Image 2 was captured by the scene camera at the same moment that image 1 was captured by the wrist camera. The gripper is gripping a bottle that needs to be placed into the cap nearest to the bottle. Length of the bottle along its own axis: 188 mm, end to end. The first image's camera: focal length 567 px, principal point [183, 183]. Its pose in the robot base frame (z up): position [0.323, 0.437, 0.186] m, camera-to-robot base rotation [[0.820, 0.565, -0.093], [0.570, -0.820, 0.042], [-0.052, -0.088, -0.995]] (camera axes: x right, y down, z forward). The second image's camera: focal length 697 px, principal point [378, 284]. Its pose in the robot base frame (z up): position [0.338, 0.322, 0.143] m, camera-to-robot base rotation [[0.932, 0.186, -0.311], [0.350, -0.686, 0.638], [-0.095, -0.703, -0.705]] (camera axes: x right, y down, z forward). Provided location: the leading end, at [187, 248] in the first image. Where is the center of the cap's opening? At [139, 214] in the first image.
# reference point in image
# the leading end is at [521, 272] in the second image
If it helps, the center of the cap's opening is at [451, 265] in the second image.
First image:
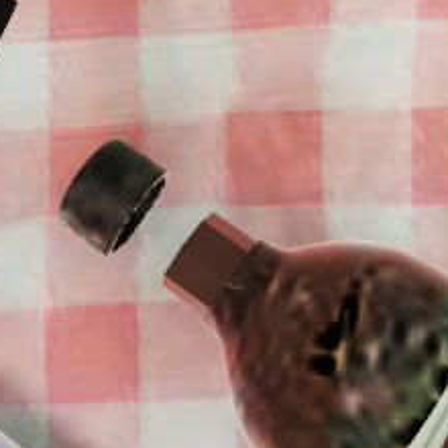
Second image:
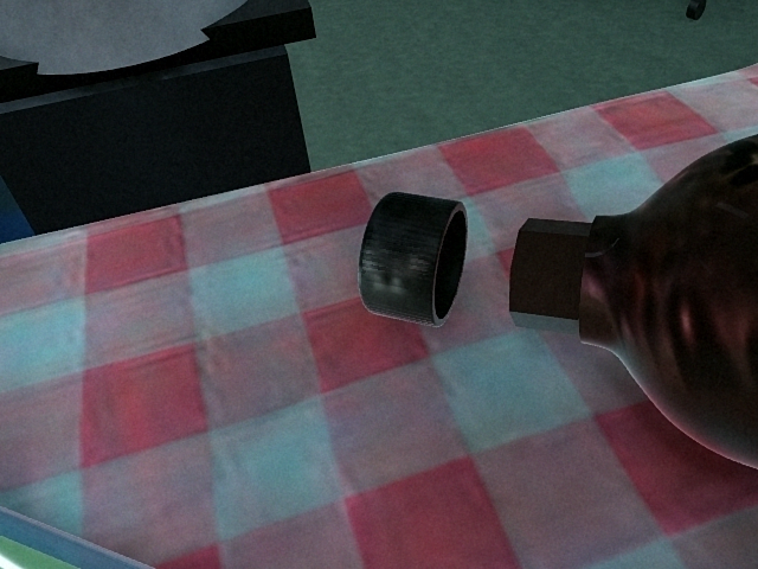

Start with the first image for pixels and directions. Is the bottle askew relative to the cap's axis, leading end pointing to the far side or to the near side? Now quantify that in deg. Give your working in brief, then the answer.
If it were straight, the bottle would be seen about 89° from end-on
It's seen about 82° from end-on
Its back end leans 89 - 82 = 7° to the near side, so its leading end points to the far side
=> 7° to the far side

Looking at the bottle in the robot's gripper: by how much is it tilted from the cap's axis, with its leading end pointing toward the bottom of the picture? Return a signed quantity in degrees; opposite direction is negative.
-1

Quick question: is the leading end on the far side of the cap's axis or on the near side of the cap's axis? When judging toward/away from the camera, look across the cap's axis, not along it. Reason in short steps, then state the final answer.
The first image: leading end at [187, 248], cap at [139, 214]
The second image: leading end at [521, 272], cap at [451, 265]
Let g be the gap along the axis, d the offset away from the first image's camera, and s the offset downward in the first image
s ≈ -0.1 mm
In the first image it looks 15.5 mm out along the axis: 0.99 g + 0.13 d = 15.5
In the second image it looks -1.2 mm across the axis (down is positive): 0.74 d + 0.67 s = -1.2
Solving: g = 15.9 mm, d = -1.5 mm
=> Near side

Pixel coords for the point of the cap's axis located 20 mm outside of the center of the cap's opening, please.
[200, 257]

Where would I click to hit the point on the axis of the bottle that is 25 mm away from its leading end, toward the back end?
[266, 305]

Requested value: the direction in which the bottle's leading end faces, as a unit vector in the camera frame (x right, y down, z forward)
[-0.80, -0.56, 0.21]

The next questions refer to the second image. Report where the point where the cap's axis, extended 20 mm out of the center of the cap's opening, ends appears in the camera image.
[540, 281]

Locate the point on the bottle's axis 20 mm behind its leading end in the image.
[619, 282]

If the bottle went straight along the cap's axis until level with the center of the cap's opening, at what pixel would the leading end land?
[451, 259]

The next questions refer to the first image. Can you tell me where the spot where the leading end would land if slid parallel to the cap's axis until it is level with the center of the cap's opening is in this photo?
[139, 213]
